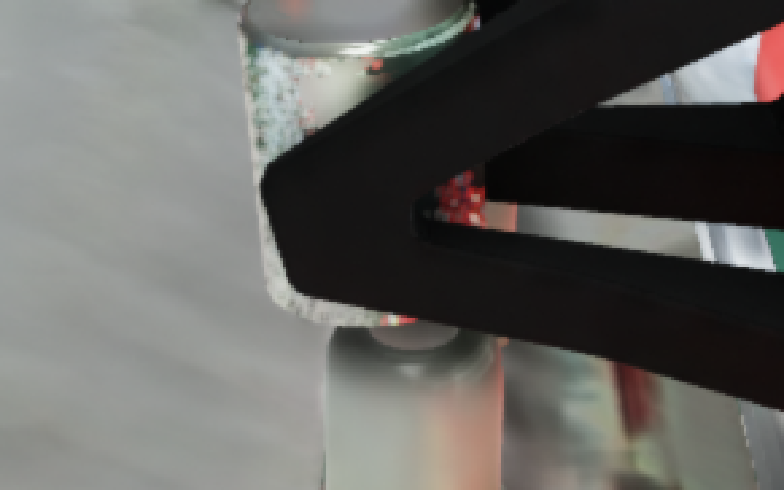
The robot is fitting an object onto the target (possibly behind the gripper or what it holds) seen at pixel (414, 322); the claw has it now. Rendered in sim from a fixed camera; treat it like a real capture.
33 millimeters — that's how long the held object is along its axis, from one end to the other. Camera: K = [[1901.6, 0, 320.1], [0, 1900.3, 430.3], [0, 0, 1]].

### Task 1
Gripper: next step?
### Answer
Swing the object's upper end 4° right, pivoting on its leading end. Move the object 5 mm right and 3 mm closer to the camera. Then slide it straight on.
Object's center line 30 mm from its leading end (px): [357, 21]
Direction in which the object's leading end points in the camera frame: [0.08, 0.83, 0.55]
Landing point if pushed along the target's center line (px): [375, 309]
